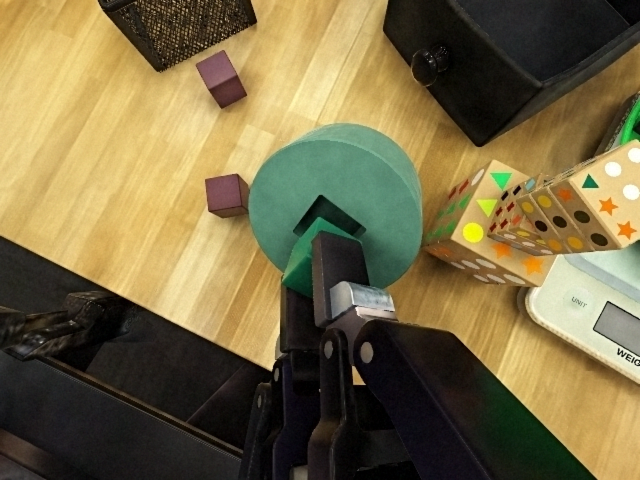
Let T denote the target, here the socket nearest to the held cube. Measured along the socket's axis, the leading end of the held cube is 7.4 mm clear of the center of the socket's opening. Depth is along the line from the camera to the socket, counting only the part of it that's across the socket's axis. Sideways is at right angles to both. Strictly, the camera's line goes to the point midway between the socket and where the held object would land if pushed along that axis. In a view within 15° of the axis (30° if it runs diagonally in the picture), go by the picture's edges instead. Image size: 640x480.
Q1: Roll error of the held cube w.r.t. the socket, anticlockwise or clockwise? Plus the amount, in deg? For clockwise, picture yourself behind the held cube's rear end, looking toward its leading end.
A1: clockwise, 0.5 degrees

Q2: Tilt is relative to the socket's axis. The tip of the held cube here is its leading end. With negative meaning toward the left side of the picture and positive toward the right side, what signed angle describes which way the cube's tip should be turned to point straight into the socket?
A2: +10.2°

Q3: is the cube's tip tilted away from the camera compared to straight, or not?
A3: no

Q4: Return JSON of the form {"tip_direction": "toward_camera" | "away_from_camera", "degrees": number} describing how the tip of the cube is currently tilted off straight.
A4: {"tip_direction": "toward_camera", "degrees": 7.0}
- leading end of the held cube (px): [327, 243]
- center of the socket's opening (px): [327, 230]
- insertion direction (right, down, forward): [0.29, -0.53, 0.80]
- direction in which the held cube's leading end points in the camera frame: [0.17, -0.68, 0.71]
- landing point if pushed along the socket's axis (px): [331, 235]
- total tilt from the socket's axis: 12.4 degrees
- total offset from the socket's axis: 3.4 mm
